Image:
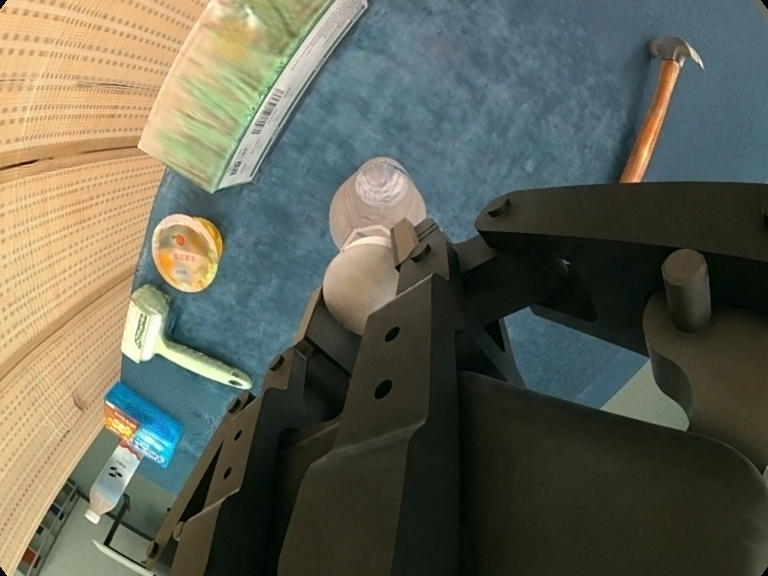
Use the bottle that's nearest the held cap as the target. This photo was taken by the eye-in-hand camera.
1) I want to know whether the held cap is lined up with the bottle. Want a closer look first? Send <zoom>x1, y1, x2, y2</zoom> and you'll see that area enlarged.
<zoom>290, 180, 450, 340</zoom>
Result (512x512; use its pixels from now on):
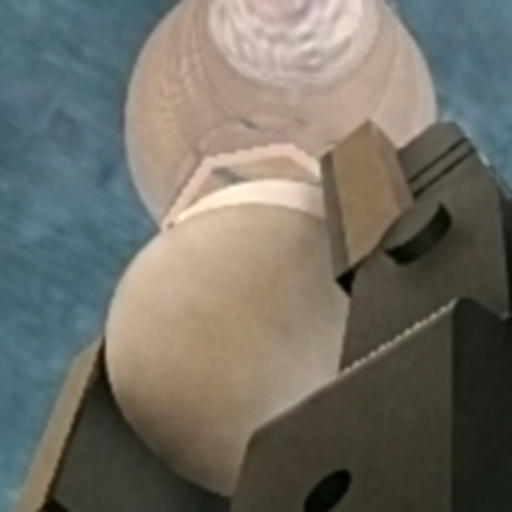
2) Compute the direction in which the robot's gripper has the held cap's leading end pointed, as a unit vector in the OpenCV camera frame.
[0.11, -0.31, 0.94]
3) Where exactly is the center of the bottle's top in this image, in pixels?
(266, 244)
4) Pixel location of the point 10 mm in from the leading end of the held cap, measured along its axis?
(262, 349)
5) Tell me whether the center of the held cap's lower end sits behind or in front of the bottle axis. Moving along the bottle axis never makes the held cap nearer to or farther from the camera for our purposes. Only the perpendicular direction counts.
Behind
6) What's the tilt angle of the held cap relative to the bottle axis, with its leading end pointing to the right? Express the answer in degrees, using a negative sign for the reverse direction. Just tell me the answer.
7
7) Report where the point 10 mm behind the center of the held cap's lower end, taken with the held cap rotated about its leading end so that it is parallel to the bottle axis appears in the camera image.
(272, 360)
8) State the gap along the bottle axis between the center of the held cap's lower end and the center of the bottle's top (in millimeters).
12.6 mm
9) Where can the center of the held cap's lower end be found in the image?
(276, 319)
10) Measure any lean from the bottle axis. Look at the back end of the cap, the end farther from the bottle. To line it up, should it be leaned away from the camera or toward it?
Away
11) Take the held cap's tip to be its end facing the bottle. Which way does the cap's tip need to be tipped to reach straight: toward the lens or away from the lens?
Toward the lens, by 6°.
